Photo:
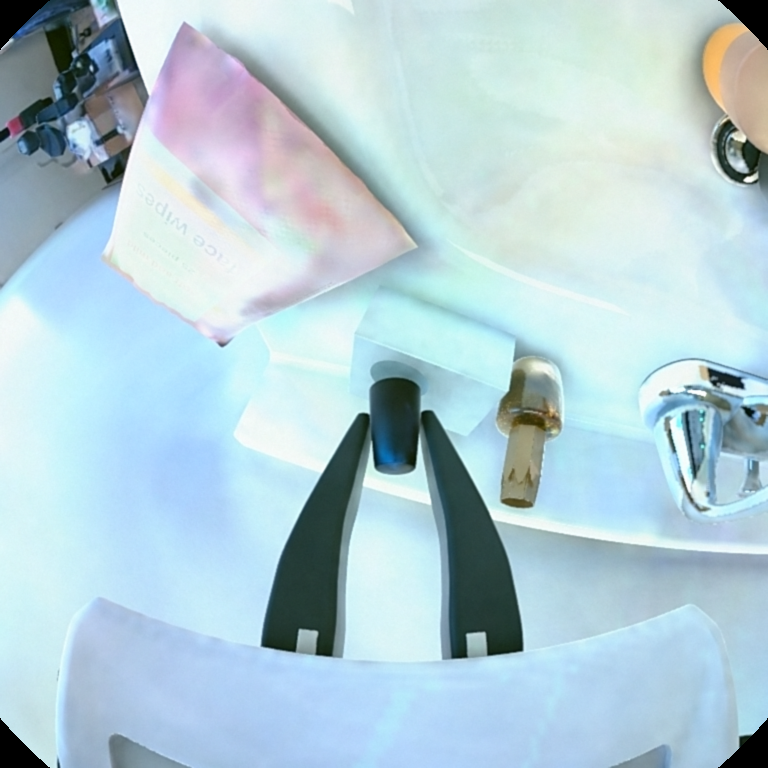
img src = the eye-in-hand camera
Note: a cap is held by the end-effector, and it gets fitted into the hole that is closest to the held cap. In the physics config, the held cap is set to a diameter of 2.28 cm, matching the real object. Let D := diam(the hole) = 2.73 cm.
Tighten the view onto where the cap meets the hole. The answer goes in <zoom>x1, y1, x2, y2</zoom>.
<zoom>290, 310, 490, 510</zoom>
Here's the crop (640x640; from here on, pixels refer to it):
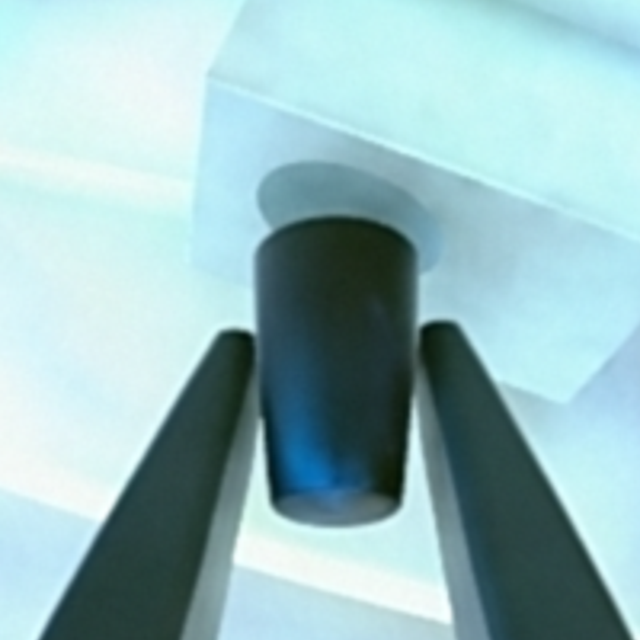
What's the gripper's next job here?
Tilt the cap's rear end 17° left and 4° away from the camera, pivoting on its leading end. Then slide it straight in.
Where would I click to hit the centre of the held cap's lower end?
[336, 259]
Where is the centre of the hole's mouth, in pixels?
[349, 224]
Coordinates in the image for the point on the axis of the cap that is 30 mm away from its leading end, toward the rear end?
[336, 466]
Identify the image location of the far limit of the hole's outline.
[332, 269]
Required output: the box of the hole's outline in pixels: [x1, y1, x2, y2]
[257, 161, 444, 279]
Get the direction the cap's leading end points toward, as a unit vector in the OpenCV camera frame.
[0.01, -0.84, 0.55]
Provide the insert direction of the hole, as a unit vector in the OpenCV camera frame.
[0.32, -0.80, 0.50]
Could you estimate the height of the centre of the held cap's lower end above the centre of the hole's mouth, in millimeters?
6.2 mm
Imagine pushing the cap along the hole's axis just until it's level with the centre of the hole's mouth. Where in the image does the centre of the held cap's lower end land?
[350, 223]
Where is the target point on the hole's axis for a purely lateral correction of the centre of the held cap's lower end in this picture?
[335, 260]
